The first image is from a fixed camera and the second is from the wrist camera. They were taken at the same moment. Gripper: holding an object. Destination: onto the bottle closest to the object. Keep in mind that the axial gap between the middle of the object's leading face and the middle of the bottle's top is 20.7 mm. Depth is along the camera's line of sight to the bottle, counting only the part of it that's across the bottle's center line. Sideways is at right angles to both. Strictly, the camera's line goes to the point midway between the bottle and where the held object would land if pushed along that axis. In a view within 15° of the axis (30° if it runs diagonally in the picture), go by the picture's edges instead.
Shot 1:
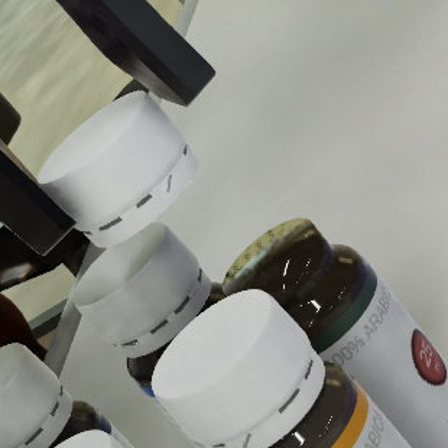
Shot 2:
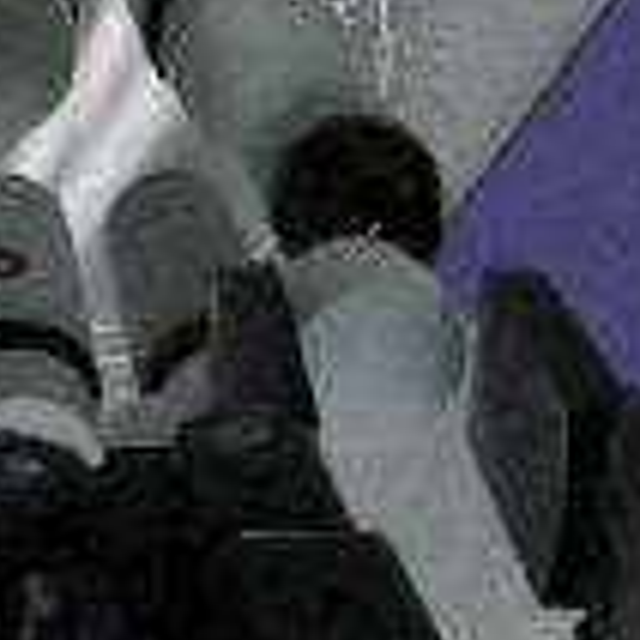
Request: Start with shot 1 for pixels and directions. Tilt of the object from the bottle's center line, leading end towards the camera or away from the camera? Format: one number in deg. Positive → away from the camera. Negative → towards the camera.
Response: -1
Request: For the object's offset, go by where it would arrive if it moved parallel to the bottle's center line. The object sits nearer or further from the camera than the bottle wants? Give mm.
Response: Nearer, 2.4 mm.
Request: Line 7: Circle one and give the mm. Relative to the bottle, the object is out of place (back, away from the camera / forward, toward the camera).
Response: Forward, toward the camera, 2.4 mm
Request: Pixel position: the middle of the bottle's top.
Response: [267, 256]
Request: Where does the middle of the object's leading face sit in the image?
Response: [146, 202]
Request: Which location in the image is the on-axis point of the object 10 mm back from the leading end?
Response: [105, 153]
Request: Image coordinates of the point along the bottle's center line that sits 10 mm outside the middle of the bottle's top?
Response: [229, 211]
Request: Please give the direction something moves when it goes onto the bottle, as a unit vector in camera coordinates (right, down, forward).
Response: [0.59, 0.70, 0.40]
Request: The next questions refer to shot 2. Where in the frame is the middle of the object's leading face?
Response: [346, 318]
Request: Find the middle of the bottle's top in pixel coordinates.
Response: [377, 234]
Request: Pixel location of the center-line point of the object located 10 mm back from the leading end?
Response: [367, 356]
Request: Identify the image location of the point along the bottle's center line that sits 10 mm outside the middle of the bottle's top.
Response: [397, 266]
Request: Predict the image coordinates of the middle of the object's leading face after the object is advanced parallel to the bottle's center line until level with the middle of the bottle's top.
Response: [308, 248]
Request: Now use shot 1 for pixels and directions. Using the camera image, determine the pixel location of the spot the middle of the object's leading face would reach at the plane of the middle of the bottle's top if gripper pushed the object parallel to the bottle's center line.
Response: [228, 296]
